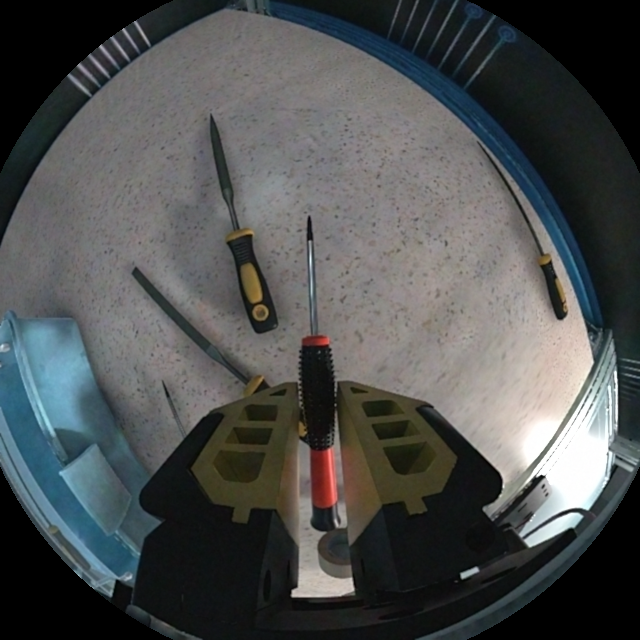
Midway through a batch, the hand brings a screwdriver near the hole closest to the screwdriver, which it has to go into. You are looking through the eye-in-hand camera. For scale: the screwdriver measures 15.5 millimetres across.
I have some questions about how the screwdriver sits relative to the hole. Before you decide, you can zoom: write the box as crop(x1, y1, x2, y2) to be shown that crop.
crop(240, 410, 420, 590)
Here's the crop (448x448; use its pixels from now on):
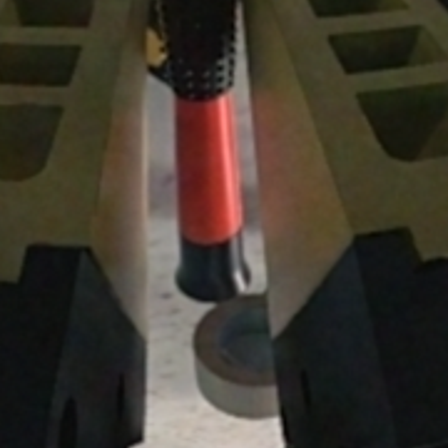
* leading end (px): x=213, y=281
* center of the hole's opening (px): x=258, y=337
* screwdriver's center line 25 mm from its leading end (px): x=207, y=194
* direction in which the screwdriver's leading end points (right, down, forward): [0.05, 1.00, -0.02]
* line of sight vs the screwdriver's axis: 43 degrees
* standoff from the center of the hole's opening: 32.5 mm
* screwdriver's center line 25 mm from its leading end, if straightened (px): x=208, y=200
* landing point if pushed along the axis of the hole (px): x=217, y=357

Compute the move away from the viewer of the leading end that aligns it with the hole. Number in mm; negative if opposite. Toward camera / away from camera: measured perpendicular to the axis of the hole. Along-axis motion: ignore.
+6.1

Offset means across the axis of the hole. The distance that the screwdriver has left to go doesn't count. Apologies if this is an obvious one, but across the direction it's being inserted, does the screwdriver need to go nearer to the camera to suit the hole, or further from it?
further

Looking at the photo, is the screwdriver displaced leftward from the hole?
Yes

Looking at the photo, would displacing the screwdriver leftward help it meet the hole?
No

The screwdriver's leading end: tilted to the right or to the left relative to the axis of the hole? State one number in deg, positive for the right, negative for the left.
+1

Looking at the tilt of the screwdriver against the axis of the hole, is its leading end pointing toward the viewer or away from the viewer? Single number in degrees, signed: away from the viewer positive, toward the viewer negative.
-4

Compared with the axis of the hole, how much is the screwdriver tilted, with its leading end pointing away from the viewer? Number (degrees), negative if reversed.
-4
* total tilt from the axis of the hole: 4 degrees
